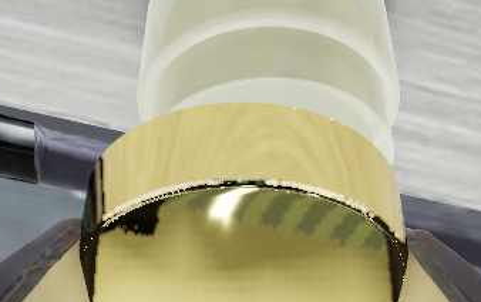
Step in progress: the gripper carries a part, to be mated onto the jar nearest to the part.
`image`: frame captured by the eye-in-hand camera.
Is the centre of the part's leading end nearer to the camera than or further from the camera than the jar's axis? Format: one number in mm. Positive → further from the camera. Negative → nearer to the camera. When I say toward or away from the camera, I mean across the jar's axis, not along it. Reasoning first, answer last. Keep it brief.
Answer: Leading end at [243, 205], jar at [269, 163]
Gap along the axis ≈ 12.7 mm
Pushed straight on, it lands at [243, 149]
Its miss has a component of 13.7 px nearer to the camera
Scale that way ≈ 3.27 px/mm
Offset = 13.7 / 3.27 = 4.2 mm
Answer: -4.2
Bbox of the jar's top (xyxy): [145, 76, 394, 233]
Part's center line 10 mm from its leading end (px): [242, 254]
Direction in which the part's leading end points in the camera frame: [0.00, -0.70, 0.71]
